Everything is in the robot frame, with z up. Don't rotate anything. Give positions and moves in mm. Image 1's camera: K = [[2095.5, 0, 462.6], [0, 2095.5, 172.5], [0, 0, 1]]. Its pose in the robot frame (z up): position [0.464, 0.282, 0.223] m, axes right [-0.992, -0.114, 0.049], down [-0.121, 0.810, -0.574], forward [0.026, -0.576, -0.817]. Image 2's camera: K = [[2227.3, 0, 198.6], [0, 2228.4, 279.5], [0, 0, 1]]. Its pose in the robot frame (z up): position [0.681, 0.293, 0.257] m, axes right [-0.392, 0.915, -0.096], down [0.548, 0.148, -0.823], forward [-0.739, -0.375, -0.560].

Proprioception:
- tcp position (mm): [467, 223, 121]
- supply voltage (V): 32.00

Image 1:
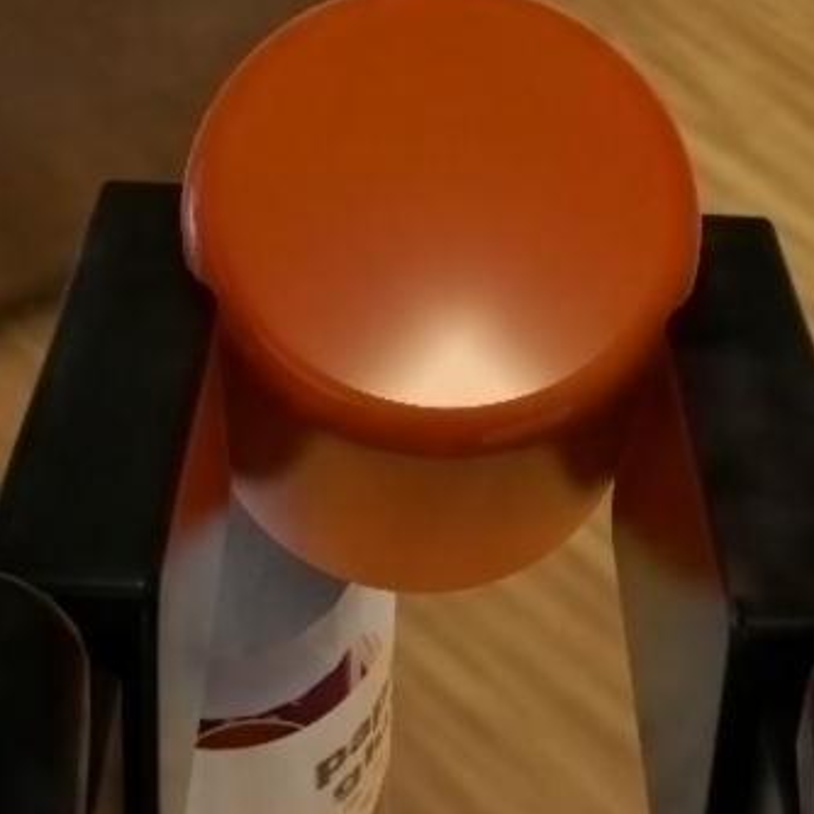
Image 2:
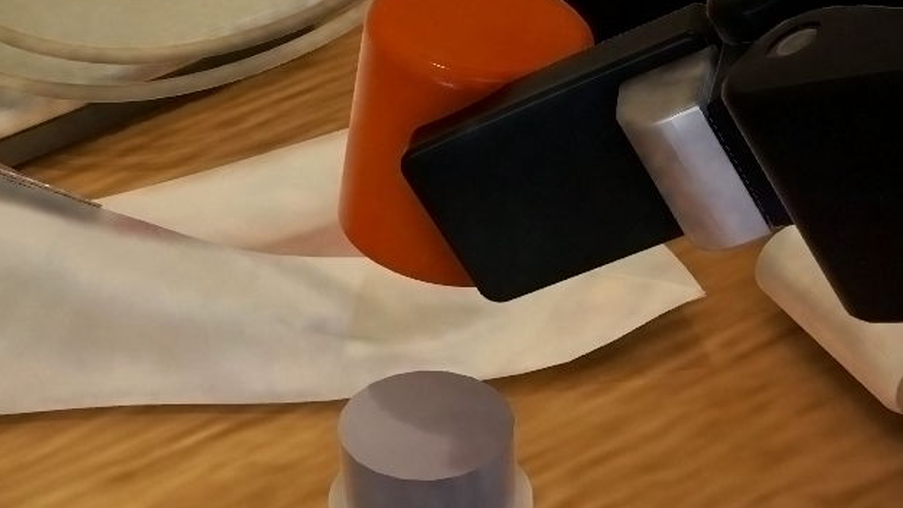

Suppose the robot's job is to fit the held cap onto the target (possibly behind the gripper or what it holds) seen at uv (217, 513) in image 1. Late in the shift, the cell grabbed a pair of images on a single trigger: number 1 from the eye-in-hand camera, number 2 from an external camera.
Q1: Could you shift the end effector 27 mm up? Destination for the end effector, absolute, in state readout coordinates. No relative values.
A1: [467, 223, 148]
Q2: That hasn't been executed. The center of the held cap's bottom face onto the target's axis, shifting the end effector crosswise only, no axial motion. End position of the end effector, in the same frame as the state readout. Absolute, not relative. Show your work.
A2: Now at [467, 223, 121]
Move by [13, 1, 0]
x: 467 + 13 = 480
y: 223 + 1 = 224
z: 121 + 0 = 121
So: [480, 224, 121]
